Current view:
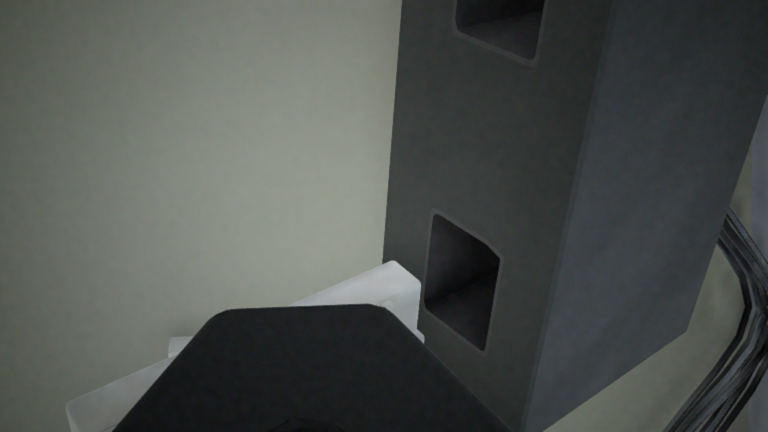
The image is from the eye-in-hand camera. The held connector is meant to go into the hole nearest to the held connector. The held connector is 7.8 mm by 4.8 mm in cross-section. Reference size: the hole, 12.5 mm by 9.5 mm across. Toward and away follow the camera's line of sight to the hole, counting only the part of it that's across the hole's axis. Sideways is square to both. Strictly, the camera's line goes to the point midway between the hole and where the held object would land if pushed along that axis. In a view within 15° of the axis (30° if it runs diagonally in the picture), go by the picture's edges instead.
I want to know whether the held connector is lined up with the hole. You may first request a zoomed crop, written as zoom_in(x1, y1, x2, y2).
zoom_in(310, 102, 640, 432)
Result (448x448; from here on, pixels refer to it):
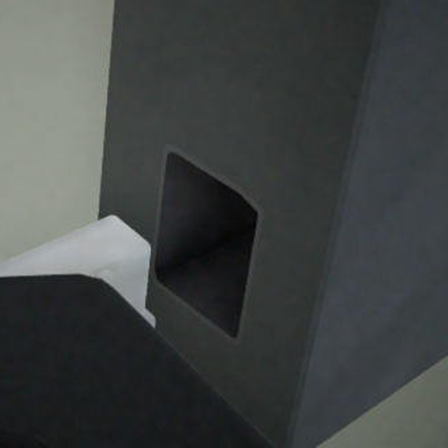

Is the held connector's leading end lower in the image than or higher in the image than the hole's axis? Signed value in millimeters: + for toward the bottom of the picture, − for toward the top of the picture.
-0.3

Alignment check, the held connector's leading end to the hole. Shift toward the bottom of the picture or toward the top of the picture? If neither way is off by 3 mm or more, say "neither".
neither

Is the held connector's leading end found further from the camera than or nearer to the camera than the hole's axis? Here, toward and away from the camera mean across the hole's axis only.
nearer

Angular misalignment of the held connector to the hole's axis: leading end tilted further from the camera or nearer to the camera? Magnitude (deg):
nearer, 3°
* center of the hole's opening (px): (202, 244)
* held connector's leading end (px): (137, 271)
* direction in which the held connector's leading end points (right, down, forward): [0.79, -0.31, 0.53]
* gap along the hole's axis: 9.1 mm
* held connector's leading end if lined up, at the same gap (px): (112, 288)
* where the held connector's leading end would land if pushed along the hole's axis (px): (229, 227)
